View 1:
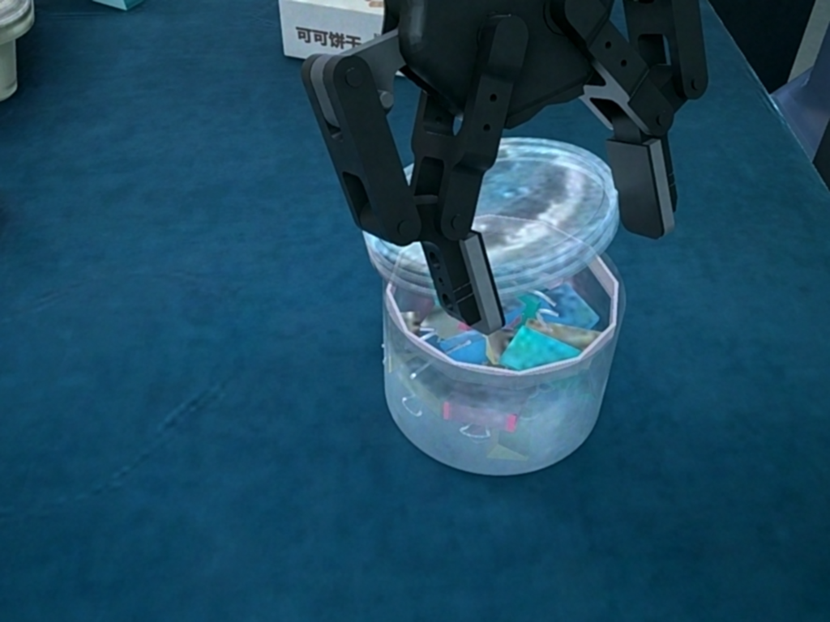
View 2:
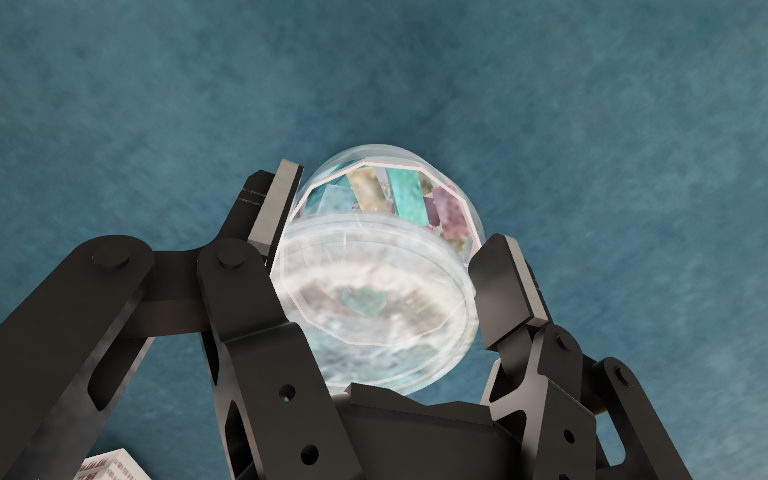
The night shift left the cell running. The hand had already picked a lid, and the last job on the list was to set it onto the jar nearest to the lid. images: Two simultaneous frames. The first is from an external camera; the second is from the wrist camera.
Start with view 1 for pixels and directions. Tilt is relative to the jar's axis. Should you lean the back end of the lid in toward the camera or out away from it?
toward
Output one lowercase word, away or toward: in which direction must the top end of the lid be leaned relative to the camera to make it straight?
toward
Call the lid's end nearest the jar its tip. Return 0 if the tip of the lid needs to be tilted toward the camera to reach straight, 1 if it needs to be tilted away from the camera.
1
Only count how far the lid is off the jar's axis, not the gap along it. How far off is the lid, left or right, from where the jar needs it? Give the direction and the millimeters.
7.3 mm left
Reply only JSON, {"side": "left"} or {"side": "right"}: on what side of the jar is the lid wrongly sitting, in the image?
{"side": "left"}
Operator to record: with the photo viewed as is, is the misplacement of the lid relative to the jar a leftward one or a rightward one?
Leftward
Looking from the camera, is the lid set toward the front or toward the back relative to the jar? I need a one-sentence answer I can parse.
It is set toward the back.
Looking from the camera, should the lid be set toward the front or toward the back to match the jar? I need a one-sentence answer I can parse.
It should be set toward the front.
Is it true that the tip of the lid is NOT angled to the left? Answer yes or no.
yes
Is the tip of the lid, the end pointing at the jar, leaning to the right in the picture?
Yes
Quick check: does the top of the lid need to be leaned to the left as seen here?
No.
